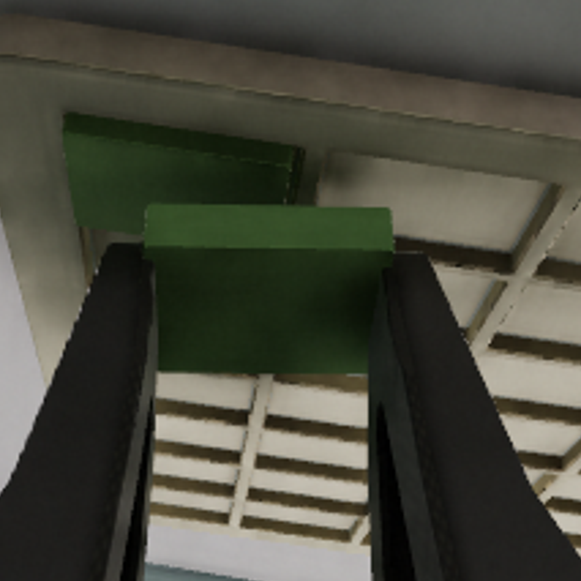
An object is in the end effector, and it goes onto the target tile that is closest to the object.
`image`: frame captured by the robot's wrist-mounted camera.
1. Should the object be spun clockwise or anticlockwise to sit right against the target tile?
clockwise

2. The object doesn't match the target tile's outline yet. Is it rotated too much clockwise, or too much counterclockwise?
It's rotated too much counterclockwise.
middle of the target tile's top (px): [175, 199]
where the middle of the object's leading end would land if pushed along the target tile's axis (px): [278, 196]
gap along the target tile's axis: 9 mm
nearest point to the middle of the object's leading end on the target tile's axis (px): [161, 273]
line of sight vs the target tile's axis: 65.8 degrees
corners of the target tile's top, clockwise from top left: [59, 132], [292, 167], [276, 257], [73, 227]

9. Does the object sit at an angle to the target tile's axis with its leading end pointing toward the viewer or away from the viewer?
away

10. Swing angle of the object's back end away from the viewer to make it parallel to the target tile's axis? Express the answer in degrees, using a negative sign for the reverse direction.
12.0
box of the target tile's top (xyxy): [59, 132, 292, 257]
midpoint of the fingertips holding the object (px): [267, 279]
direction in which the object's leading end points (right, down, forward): [-0.02, -0.72, 0.69]

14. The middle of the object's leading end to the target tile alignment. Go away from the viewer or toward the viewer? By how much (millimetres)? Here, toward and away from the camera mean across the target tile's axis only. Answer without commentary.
away, 5 mm

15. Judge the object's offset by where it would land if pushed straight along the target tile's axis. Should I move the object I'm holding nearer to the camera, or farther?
I should move it farther.
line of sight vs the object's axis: 56.8 degrees

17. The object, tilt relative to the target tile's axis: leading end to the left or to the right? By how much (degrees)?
left, 6.1 degrees

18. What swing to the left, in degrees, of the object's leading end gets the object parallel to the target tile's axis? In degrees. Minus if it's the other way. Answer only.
-6.1
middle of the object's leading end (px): [266, 272]
